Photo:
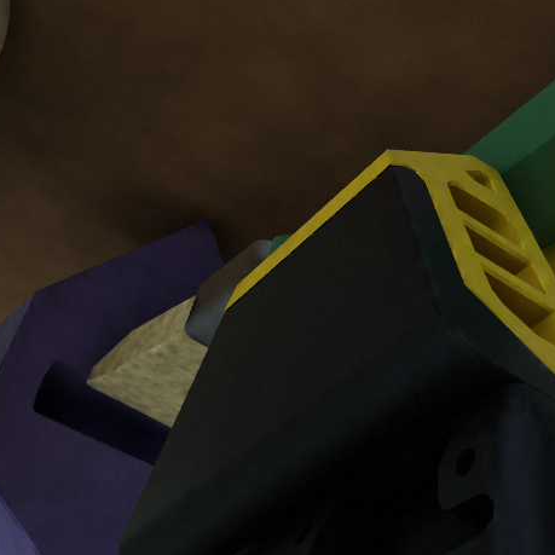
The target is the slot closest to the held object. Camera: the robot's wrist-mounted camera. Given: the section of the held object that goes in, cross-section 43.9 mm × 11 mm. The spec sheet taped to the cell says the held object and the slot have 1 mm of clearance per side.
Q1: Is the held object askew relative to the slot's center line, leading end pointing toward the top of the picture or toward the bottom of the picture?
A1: down

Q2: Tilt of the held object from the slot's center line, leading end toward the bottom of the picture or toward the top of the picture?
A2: down

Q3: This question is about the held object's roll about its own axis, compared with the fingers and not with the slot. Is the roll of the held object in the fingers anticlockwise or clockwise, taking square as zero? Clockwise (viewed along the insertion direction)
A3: clockwise

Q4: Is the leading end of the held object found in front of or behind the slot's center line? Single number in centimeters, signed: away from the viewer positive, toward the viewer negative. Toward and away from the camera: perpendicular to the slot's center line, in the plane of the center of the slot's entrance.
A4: 0.84

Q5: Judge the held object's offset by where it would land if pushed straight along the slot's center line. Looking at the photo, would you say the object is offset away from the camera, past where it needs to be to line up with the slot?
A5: Yes

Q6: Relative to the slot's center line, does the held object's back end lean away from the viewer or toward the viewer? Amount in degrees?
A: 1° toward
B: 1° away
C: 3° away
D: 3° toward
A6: C

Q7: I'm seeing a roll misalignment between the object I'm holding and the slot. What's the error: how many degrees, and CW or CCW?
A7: 2° CW

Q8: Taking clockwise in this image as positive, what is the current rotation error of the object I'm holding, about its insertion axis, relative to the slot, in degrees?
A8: +2°
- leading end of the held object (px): (169, 416)
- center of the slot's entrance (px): (129, 423)
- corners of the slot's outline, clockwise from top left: (52, 357), (221, 437), (204, 489), (29, 409)
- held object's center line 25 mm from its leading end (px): (219, 384)
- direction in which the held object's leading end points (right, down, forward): [-0.57, 0.48, 0.67]
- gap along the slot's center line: 0.31 cm
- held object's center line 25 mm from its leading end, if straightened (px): (217, 391)
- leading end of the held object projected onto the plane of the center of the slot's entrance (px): (164, 418)
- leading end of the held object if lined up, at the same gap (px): (134, 421)
